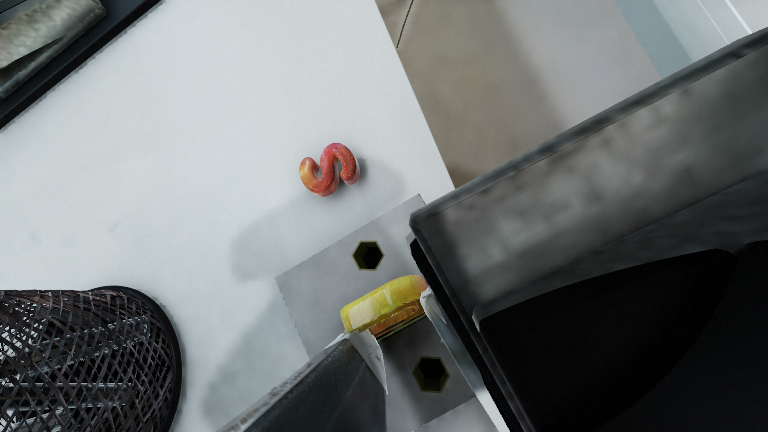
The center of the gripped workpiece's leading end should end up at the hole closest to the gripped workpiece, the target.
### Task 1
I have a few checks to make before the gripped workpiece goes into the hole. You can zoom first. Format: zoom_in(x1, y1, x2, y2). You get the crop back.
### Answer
zoom_in(300, 200, 500, 400)
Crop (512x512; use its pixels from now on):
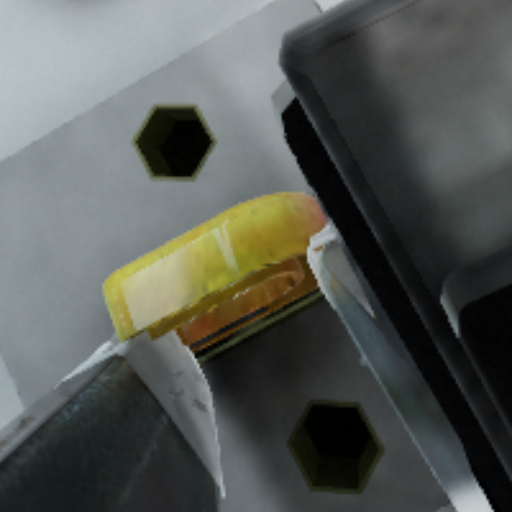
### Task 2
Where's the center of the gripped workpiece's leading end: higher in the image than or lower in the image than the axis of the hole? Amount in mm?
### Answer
0 mm
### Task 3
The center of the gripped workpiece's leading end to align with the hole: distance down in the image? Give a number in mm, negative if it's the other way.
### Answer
0
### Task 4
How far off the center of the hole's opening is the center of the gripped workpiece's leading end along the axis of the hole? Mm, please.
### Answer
Can't tell exactly from nearly end-on: about 0 to 10 mm. A look from the side would help.
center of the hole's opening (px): (250, 285)
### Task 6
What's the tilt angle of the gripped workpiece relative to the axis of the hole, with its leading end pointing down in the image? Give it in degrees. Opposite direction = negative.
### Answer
11
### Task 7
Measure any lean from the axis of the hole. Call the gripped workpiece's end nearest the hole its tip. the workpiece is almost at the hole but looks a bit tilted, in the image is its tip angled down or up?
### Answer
its tip is angled down.
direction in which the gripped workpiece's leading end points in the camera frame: [0.34, 0.38, 0.86]
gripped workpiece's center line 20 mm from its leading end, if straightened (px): (235, 299)
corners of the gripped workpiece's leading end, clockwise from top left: (169, 301), (331, 213), (358, 267), (190, 355)
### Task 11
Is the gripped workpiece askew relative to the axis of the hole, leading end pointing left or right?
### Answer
right
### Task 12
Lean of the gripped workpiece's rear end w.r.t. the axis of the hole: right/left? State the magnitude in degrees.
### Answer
left, 10°
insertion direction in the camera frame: [0.18, 0.21, 0.96]
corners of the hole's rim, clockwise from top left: (136, 301), (324, 194), (367, 269), (174, 378)
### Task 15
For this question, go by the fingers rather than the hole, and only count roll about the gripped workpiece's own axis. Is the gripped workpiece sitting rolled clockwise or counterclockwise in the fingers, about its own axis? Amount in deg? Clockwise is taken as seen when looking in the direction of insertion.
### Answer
0°
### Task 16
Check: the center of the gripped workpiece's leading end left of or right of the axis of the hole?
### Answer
right
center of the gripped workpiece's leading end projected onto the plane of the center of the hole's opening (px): (262, 283)
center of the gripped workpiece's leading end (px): (261, 284)
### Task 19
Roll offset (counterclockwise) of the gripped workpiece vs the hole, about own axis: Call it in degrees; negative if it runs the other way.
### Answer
-2
